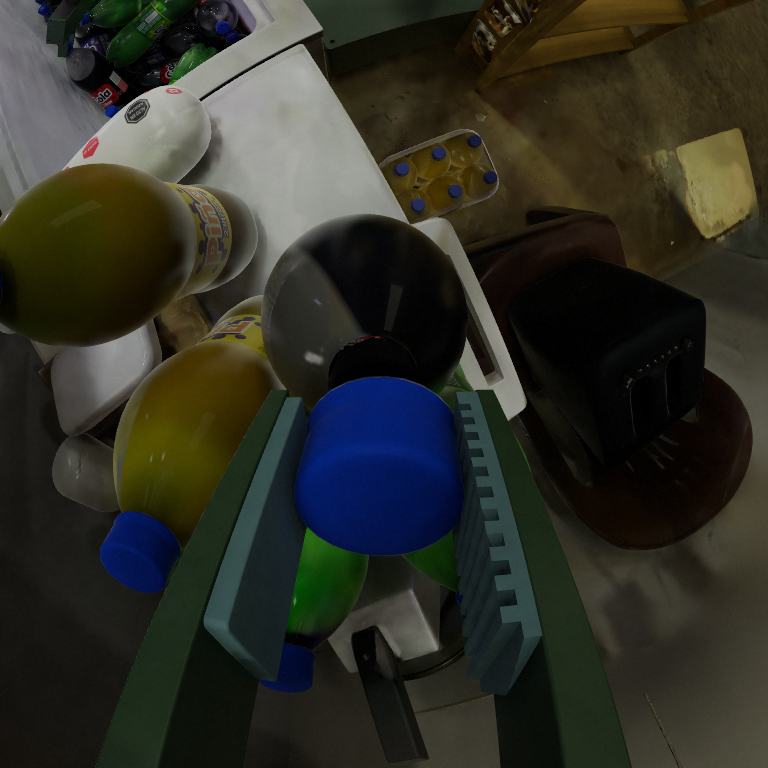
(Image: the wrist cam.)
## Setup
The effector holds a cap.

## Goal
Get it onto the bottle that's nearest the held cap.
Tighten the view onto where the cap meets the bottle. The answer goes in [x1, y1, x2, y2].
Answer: [260, 290, 520, 550]
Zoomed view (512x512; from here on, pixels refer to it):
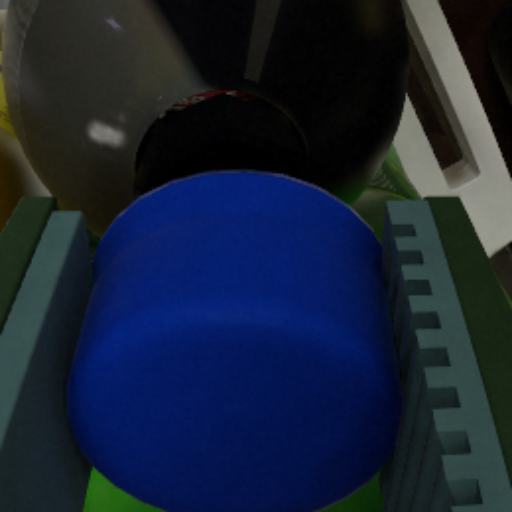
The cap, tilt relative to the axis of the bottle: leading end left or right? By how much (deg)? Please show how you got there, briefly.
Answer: Leading end at (240,301)
10 mm back along its center line: (237,370)
If it were straight, that would be at (249,358)
The difference has a component of 14.0 px left
At about 10.83 px/mm, that's 14.0 / 10.83 = 1.3 mm
Its back end leans asin(1.3 / 10) = 7° that way, so its leading end points right
=> right, 7°
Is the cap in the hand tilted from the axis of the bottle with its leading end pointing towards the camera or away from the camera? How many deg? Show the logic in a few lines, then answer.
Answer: Leading end at (240,301)
10 mm back along its center line: (237,370)
If it were straight, that would be at (249,358)
The difference has a component of 11.2 px away from the camera
At about 8.59 px/mm, that's 11.2 / 8.59 = 1.3 mm
Its back end leans asin(1.3 / 10) = 7° that way, so its leading end points towards the camera
=> towards, 7°
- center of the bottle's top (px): (229,221)
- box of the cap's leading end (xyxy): [90, 170, 393, 402]
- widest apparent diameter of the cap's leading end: 303 px
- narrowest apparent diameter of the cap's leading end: 233 px
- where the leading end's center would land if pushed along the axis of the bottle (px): (228,221)
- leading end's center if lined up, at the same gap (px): (241,301)
